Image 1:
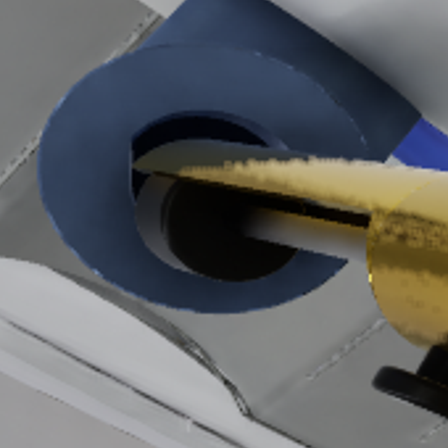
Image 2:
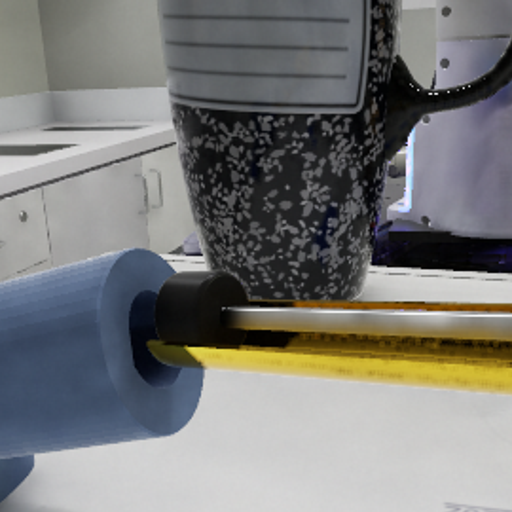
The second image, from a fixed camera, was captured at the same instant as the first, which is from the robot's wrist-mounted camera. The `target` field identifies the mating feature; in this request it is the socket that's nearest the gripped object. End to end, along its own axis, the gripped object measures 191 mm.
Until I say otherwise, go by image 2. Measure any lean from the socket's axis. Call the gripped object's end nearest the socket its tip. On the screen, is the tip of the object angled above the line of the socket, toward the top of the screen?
Yes

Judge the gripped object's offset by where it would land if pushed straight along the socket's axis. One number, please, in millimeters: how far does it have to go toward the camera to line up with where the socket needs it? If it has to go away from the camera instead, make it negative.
-1.8 mm

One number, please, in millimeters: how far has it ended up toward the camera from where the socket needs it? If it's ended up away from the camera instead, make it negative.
+1.8 mm

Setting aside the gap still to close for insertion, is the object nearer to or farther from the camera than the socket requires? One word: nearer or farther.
nearer

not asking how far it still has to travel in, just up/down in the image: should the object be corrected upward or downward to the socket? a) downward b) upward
a

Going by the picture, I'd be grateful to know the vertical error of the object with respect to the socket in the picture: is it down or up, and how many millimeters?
Up, 2.9 mm

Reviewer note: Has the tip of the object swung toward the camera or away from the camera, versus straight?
The tip has swung 13° away from the camera.

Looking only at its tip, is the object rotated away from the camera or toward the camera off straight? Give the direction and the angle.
Away from the camera, 13°
